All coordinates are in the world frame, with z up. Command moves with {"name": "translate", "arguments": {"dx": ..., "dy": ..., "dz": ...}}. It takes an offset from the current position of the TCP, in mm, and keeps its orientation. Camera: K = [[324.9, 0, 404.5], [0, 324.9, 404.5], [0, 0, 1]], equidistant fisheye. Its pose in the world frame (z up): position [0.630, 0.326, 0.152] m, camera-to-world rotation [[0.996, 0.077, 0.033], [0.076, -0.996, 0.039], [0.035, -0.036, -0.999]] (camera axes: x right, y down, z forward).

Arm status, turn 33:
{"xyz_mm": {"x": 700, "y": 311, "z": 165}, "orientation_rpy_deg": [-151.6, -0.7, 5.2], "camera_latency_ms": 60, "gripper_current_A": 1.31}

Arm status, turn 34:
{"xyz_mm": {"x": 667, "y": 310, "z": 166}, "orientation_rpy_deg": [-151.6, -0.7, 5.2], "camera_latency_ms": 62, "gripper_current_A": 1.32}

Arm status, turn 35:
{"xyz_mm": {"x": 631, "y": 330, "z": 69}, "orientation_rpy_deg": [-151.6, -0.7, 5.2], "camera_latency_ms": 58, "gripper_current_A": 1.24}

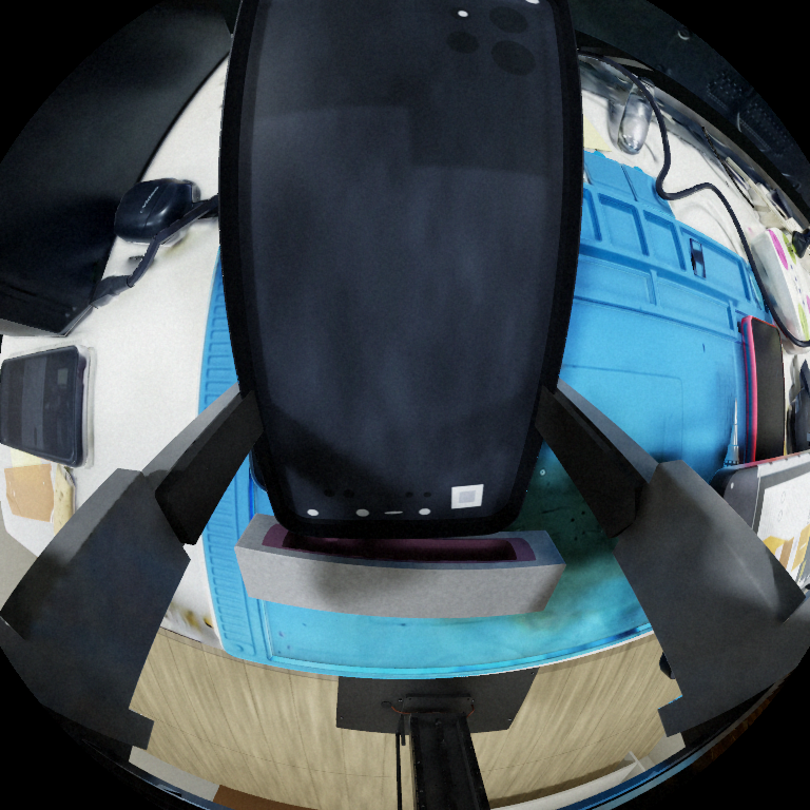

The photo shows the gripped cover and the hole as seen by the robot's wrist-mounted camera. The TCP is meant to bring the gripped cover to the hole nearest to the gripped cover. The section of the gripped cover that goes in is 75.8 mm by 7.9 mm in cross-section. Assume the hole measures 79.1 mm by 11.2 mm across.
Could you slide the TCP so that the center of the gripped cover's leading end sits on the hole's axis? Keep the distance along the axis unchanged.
{"name": "translate", "arguments": {"dx": 2, "dy": 0, "dz": 0}}
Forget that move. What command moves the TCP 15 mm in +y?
{"name": "translate", "arguments": {"dx": 0, "dy": 15, "dz": 0}}
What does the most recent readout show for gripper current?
1.24 A
